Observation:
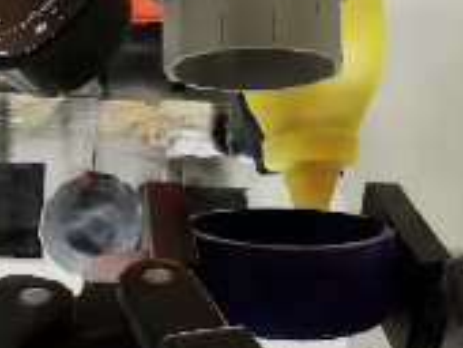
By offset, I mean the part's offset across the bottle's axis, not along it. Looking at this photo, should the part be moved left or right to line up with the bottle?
It should be moved left.
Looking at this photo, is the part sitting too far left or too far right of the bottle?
It's sitting too far right.
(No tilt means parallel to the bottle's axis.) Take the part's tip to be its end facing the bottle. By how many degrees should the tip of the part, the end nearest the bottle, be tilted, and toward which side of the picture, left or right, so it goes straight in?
3° to the left
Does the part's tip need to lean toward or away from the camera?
It needs to lean away from the camera.
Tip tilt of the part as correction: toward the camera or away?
As correction, the tip should be tilted 15° away from the camera.
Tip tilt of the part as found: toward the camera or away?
As found, the tip is tilted 15° toward the camera.
